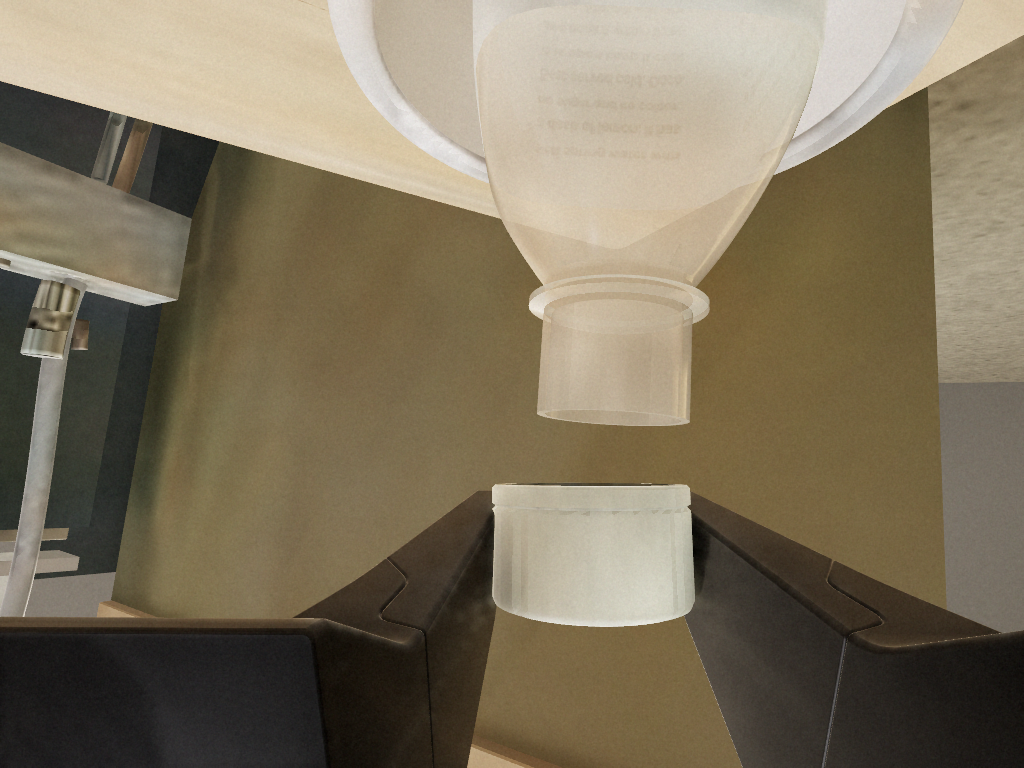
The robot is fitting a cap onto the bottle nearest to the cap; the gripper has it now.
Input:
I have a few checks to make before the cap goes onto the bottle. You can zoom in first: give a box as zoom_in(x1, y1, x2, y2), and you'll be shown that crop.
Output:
zoom_in(420, 380, 730, 690)
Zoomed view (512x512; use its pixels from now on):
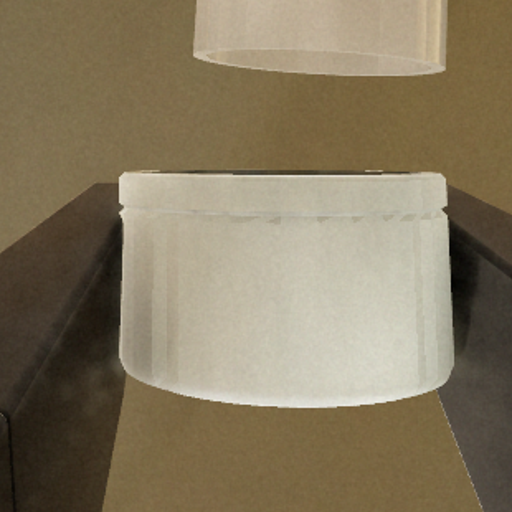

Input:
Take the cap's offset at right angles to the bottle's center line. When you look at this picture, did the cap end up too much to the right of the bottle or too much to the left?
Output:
left

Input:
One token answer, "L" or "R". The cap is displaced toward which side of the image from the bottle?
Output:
L

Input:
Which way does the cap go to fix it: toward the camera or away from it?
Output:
Toward the camera, 2 mm.

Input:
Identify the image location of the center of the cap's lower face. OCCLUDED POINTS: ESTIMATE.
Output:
(278, 172)

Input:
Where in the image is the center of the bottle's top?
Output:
(316, 63)

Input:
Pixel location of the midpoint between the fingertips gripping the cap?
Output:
(251, 227)

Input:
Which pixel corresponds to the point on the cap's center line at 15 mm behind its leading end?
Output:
(281, 325)

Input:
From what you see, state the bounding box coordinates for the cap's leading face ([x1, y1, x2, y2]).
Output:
[119, 169, 445, 175]

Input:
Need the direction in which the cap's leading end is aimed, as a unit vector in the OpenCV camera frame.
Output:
[0.00, -0.99, 0.15]

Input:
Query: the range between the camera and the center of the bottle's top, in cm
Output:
9.7 cm

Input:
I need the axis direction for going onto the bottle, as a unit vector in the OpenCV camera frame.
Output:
[0.08, -0.99, 0.15]

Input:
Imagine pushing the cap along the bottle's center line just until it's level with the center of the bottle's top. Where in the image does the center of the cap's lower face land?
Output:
(284, 64)

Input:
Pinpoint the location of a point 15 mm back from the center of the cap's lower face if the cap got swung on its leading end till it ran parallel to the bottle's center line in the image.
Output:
(270, 325)
